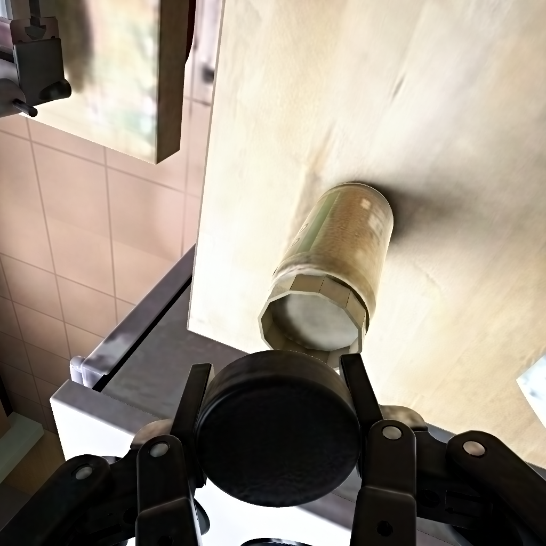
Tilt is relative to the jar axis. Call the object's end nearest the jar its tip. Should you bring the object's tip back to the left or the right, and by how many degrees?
The right, 14°

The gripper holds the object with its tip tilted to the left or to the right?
The tip is tilted to the left.

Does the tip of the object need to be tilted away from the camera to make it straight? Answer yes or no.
no

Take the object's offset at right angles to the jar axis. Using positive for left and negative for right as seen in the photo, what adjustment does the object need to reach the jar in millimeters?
-0.6 mm
